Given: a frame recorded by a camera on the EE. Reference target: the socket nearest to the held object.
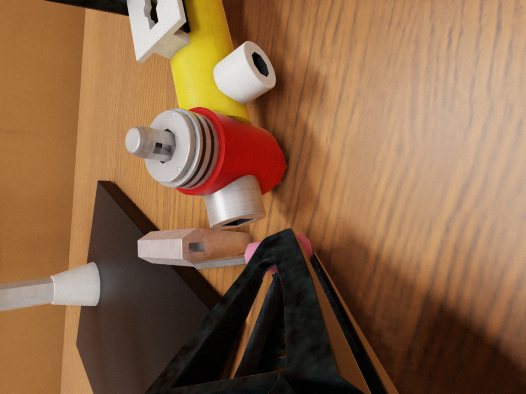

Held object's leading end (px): (194, 266)
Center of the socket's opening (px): (197, 247)
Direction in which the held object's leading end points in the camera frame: [-0.75, 0.22, 0.63]

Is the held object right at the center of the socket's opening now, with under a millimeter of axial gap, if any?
Yes
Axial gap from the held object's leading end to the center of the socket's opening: 0.2 mm
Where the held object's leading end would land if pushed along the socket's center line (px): (194, 266)

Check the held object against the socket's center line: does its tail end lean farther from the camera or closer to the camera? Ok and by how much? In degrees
6° farther

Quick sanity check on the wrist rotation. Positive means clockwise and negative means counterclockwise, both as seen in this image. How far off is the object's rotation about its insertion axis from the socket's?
-8°

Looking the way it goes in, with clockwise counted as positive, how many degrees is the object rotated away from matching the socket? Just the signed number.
-8

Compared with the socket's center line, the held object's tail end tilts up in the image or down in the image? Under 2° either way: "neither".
Up

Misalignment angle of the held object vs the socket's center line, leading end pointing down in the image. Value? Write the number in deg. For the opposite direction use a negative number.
7
